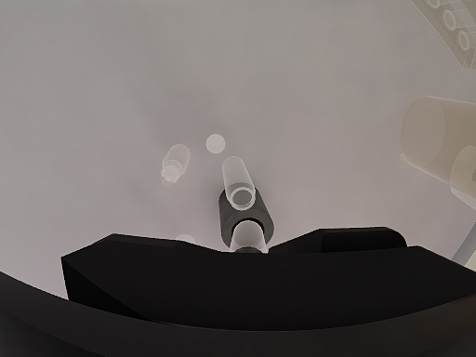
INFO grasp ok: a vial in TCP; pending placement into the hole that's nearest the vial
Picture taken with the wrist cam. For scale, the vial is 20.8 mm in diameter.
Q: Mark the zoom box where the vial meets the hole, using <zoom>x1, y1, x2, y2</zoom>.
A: <zoom>190, 210, 290, 310</zoom>
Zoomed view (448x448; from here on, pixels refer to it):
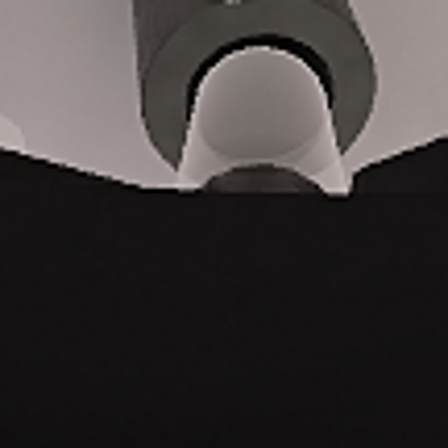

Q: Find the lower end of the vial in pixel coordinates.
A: (260, 109)

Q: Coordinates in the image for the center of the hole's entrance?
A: (260, 99)

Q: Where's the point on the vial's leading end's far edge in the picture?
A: (275, 171)

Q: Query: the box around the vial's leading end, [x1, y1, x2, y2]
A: [196, 46, 325, 171]

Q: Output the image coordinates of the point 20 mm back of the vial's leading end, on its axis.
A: (260, 146)

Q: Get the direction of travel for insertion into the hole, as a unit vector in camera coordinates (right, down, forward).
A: [-0.11, -0.35, 0.93]

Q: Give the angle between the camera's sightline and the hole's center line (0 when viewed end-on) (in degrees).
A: 35

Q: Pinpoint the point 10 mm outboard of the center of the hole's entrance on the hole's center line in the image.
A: (269, 135)

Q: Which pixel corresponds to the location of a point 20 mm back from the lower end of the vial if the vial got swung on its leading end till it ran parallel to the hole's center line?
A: (280, 186)

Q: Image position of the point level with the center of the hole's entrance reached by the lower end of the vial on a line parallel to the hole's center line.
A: (257, 97)

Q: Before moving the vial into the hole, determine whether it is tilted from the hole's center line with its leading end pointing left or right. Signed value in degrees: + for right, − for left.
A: 4

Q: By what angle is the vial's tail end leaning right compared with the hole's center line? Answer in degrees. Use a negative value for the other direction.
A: -4

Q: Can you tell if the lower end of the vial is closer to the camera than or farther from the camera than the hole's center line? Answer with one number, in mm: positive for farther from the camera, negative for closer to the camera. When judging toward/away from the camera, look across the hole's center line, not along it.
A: -0.5

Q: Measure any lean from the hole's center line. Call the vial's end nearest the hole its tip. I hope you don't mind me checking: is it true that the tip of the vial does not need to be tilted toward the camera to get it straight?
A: No
